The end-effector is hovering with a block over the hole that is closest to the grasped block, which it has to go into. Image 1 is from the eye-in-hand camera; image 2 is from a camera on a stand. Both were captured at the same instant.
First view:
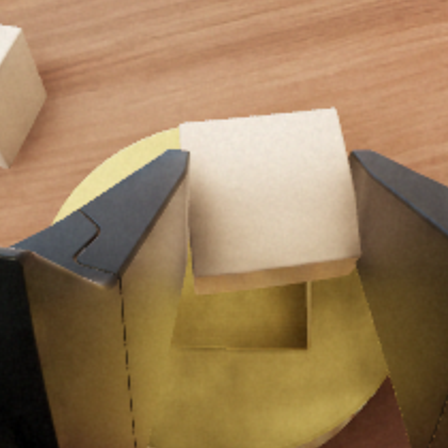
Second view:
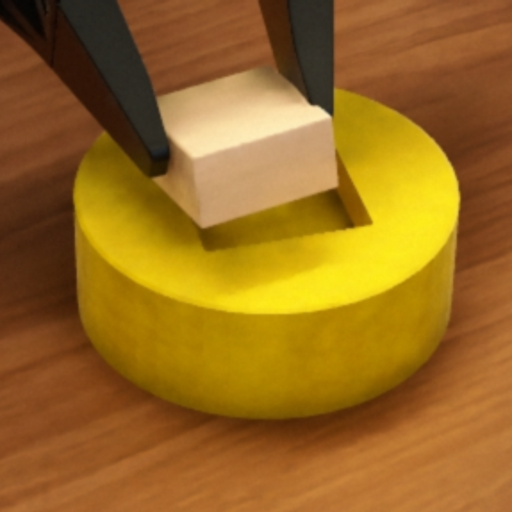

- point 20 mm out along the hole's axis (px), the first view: [219, 222]
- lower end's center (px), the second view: [240, 180]
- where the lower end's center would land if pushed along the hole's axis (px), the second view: [240, 216]
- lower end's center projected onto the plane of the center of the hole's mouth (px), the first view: [262, 237]
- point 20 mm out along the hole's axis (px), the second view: [268, 105]
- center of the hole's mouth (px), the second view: [266, 187]
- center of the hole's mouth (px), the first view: [223, 269]
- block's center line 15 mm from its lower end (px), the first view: [270, 189]
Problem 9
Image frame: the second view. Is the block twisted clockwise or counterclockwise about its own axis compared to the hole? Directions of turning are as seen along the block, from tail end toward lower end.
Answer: counterclockwise
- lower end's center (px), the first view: [263, 216]
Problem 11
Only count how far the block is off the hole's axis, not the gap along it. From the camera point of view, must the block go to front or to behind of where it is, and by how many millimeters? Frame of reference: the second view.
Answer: To behind, 9 mm
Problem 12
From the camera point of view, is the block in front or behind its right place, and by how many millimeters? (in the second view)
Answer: In front, 9 mm
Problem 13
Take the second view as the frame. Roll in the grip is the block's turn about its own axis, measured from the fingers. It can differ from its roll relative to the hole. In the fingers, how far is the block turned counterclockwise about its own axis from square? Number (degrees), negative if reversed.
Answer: 7
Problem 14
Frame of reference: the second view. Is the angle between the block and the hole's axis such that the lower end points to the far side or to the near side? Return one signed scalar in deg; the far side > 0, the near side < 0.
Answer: -9
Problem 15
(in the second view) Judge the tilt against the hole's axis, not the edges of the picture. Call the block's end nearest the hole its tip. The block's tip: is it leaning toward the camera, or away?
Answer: toward
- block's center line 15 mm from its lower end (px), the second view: [232, 110]
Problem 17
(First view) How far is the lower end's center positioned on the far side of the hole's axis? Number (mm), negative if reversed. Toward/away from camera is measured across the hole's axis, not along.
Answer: 7
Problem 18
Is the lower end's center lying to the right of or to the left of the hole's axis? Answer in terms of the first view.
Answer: right
